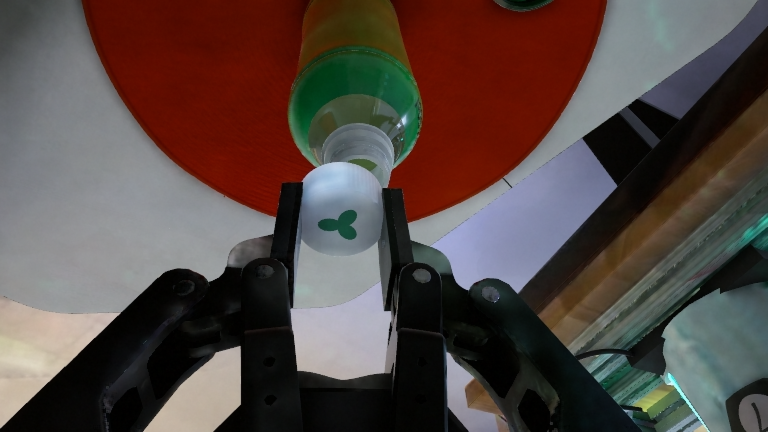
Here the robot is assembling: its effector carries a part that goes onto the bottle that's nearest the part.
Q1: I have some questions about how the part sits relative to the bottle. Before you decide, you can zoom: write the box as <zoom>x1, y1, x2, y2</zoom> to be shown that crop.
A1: <zoom>240, 70, 440, 270</zoom>
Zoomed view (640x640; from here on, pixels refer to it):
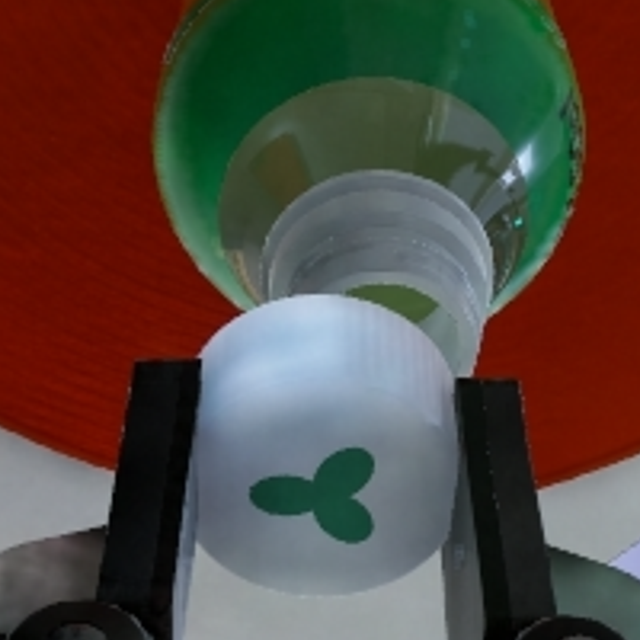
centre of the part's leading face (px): [321, 405]
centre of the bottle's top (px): [382, 352]
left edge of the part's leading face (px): [184, 409]
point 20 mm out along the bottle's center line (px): [387, 445]
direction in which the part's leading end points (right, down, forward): [-0.07, -0.61, 0.79]
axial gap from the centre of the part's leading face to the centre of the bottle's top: 28.7 mm
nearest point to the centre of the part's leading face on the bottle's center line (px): [389, 490]
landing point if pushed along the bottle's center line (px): [321, 271]
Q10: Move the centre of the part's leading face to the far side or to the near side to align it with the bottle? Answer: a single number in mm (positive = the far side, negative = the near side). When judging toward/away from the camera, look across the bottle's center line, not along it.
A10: +12.5
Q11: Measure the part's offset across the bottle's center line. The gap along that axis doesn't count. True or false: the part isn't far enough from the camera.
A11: True
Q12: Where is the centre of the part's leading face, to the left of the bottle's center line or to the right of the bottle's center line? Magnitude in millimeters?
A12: left, 7.5 mm
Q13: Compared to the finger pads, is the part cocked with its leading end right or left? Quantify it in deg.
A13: 0°
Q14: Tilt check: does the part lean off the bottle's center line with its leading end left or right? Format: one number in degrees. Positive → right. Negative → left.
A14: 0
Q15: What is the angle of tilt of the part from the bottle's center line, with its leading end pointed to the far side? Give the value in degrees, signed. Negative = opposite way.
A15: 0
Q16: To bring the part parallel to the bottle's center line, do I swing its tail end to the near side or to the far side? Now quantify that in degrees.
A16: 0°
